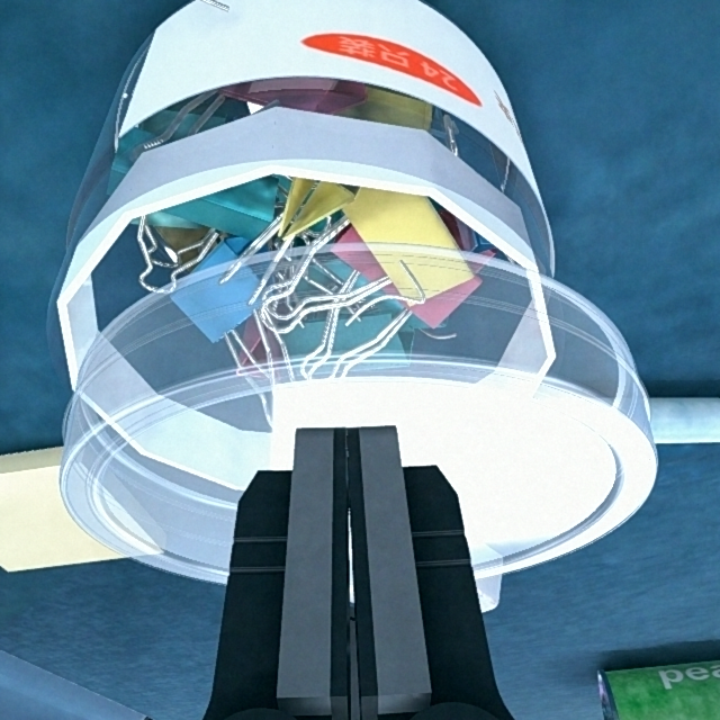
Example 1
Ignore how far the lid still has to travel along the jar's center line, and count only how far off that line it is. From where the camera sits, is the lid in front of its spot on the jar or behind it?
behind
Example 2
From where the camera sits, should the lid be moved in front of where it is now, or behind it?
in front
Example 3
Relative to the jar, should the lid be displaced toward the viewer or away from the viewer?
Toward the viewer
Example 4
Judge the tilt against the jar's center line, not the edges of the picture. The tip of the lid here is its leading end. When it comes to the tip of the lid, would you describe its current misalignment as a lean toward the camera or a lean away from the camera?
Toward
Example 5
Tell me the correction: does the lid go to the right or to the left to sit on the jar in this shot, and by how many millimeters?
To the left, 8.8 millimeters
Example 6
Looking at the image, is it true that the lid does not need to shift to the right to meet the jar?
Yes
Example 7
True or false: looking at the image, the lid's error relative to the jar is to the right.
True
